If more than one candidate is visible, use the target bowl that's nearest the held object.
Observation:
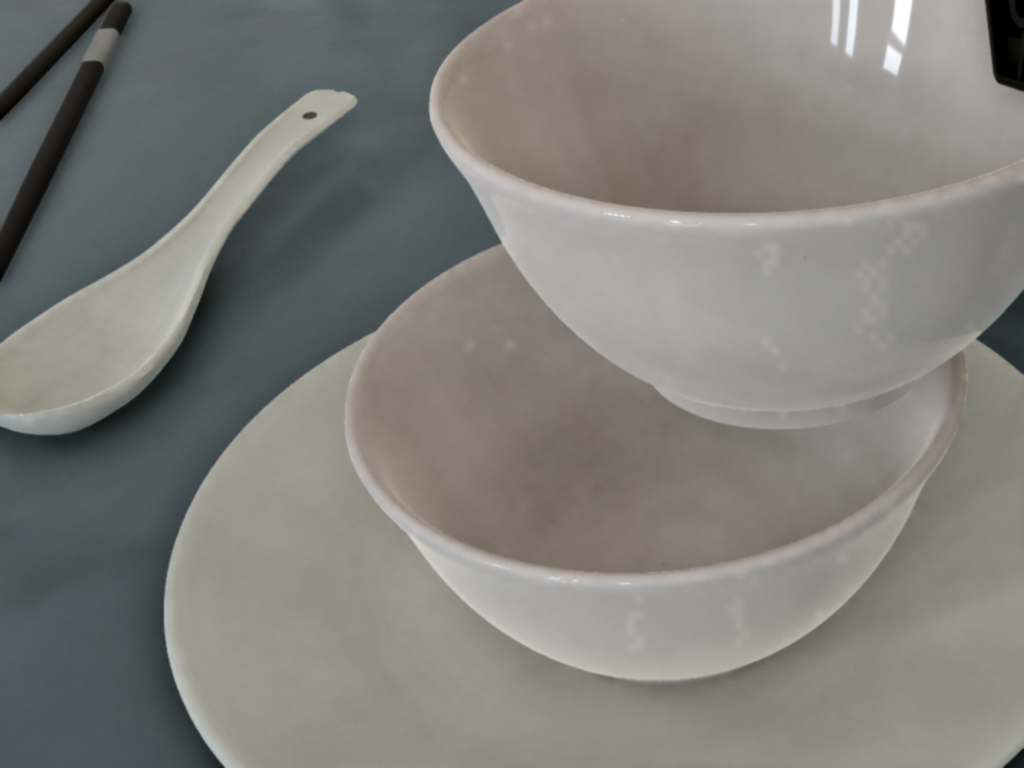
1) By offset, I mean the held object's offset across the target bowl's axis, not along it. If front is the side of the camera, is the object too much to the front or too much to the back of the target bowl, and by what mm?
Too much to the front, 4 mm.
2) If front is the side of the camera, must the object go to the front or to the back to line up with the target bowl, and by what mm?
To the back, 4 mm.
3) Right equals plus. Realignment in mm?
-24 mm
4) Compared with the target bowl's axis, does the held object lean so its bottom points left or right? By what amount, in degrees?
Left, 0.5°
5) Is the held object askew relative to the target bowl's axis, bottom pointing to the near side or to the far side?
Near side
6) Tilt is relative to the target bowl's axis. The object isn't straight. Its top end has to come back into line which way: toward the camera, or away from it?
toward
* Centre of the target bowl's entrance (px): [649, 370]
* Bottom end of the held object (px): [786, 349]
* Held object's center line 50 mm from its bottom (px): [774, 85]
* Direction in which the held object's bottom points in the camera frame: [0.11, 0.84, 0.53]
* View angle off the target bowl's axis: 53.4°
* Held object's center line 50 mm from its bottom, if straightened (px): [773, 97]
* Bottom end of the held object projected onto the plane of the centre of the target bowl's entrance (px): [787, 374]
